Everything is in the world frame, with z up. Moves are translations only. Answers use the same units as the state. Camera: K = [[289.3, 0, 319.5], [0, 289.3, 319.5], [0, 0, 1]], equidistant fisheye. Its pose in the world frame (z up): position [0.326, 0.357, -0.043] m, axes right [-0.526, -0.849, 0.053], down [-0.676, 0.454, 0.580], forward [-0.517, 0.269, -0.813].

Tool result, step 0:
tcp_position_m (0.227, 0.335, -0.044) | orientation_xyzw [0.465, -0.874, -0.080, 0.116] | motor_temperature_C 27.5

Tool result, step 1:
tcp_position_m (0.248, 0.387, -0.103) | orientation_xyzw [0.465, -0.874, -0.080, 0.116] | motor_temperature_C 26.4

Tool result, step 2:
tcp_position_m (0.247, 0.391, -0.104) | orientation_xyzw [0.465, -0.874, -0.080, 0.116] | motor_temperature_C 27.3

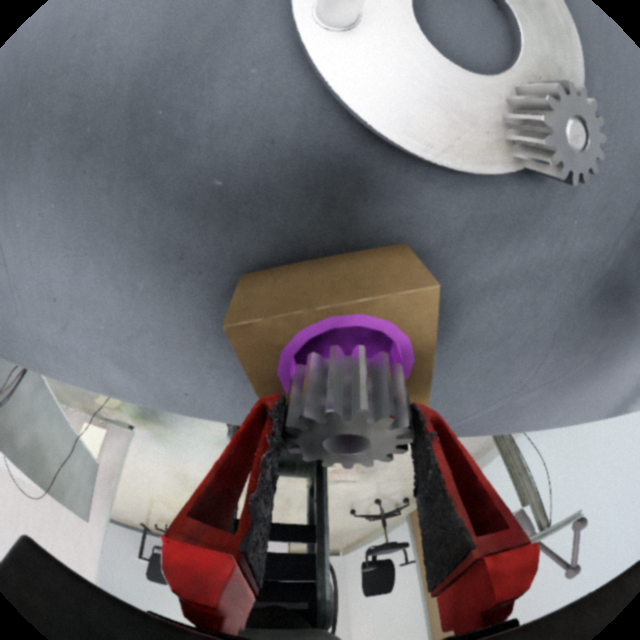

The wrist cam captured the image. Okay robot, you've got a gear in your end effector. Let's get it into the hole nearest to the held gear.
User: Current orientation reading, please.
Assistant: [0.465, -0.874, -0.080, 0.116]

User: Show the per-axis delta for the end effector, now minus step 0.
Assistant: (0.020, 0.056, -0.060)

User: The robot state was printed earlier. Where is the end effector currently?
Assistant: (0.247, 0.391, -0.104)

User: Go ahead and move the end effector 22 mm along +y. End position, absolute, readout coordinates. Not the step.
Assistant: (0.247, 0.413, -0.104)

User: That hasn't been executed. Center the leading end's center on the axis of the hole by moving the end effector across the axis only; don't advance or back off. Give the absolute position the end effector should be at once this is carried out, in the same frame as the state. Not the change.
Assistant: (0.246, 0.391, -0.104)
